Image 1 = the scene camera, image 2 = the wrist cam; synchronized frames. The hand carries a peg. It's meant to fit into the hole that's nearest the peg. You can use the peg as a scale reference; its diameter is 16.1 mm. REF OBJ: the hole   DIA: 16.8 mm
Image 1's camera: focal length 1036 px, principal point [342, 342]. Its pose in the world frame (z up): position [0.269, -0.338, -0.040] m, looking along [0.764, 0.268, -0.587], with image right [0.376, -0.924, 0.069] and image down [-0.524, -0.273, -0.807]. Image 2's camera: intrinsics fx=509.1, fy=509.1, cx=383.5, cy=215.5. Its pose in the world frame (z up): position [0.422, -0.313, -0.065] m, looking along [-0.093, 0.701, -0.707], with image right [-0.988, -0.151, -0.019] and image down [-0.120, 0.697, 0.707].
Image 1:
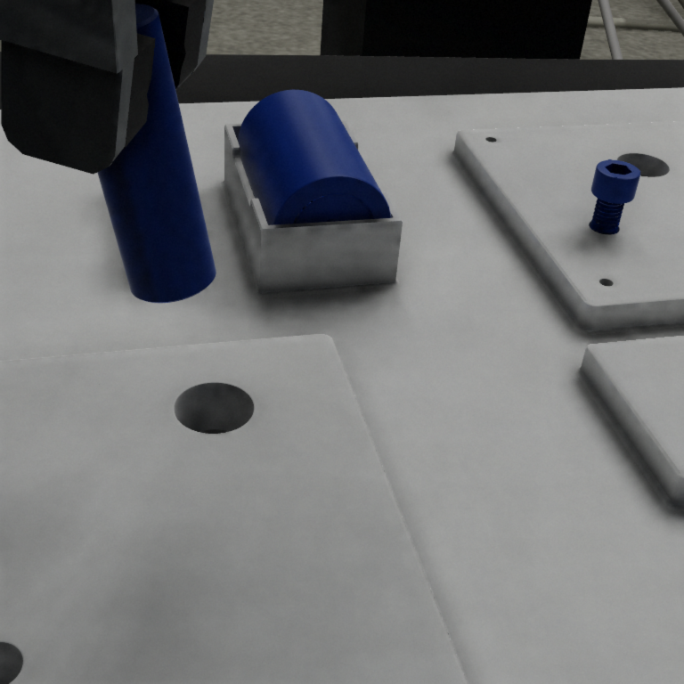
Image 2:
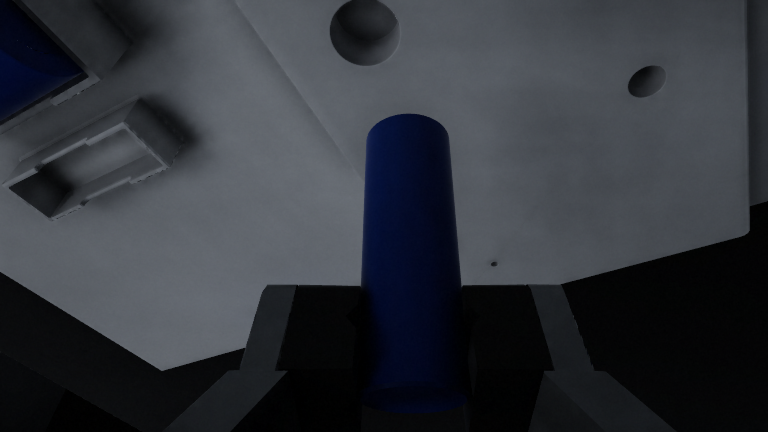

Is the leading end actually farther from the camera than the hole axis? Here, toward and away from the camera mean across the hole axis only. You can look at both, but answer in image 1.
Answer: No

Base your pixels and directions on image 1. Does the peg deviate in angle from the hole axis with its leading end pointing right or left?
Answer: Right

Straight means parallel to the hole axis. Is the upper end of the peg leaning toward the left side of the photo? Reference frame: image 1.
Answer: Yes

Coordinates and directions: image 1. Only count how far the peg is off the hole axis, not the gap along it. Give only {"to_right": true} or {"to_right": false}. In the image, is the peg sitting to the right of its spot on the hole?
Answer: {"to_right": false}

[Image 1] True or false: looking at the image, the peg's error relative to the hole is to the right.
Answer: False

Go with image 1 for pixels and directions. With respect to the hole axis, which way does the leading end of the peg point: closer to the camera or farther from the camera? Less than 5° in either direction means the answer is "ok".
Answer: ok

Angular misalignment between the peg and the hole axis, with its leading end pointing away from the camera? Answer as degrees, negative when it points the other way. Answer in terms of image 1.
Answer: -3
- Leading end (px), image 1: [173, 281]
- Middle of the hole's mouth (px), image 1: [214, 407]
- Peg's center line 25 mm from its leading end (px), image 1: [142, 157]
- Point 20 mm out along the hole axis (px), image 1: [213, 331]
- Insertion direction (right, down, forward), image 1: [-0.07, 0.81, 0.59]
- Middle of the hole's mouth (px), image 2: [365, 34]
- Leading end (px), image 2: [407, 141]
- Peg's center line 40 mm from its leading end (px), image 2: [412, 339]
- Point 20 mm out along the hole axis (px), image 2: [360, 76]
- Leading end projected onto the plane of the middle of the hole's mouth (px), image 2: [405, 51]
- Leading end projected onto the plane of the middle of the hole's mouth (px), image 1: [178, 431]

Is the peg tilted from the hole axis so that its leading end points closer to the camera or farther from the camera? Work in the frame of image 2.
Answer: Closer

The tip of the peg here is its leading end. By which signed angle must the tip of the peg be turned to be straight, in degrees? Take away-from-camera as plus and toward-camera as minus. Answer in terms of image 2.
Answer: +11°
